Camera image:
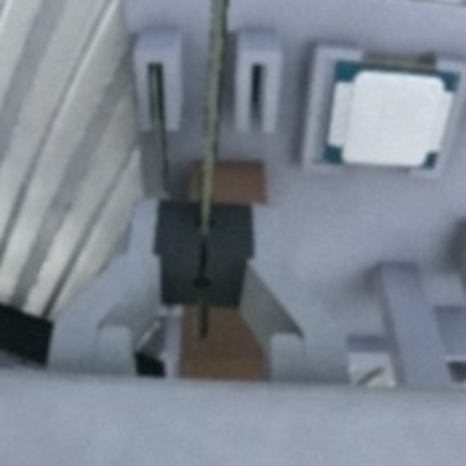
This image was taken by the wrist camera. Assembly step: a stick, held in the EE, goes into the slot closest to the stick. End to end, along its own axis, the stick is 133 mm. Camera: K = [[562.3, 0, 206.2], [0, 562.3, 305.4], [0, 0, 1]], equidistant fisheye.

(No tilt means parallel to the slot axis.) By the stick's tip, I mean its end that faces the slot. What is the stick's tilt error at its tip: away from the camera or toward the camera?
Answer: The tip is off by 9.1° away from the camera.

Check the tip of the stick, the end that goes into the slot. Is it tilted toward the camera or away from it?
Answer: Away from it

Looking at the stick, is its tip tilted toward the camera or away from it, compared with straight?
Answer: away

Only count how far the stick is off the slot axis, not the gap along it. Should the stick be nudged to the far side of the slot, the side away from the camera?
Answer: Yes

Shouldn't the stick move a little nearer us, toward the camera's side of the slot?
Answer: No

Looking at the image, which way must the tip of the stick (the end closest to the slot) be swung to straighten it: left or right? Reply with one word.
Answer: right

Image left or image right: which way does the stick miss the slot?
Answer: Image left

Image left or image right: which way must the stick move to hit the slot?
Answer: Image right
